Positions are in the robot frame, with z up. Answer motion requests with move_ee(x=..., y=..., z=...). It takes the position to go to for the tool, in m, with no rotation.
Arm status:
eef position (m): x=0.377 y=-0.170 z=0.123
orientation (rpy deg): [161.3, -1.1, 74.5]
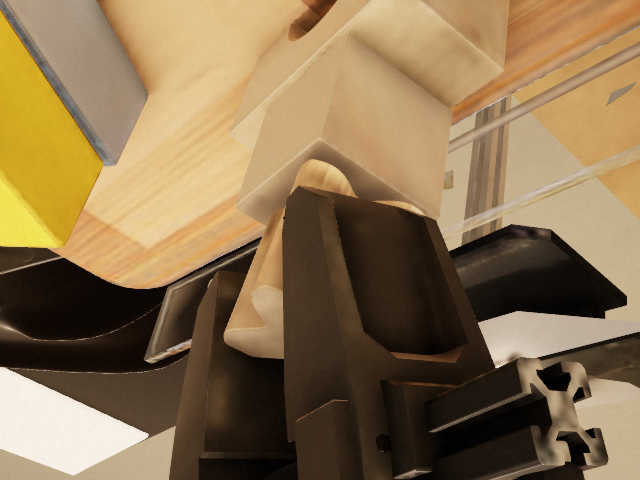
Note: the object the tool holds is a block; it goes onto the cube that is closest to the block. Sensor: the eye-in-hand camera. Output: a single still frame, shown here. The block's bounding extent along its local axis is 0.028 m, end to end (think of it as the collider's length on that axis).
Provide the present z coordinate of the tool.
0.123 m
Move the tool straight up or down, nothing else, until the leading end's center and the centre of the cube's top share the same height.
move_ee(x=0.377, y=-0.170, z=0.119)
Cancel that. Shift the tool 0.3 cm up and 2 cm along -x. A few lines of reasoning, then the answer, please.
Now at x=0.377 y=-0.170 z=0.123
Move by x=-0.020 y=0.000 z=0.003
x: 0.377 - 0.020 = 0.357
y: -0.170 + 0.000 = -0.170
z: 0.123 + 0.003 = 0.126
=> move_ee(x=0.357, y=-0.170, z=0.126)
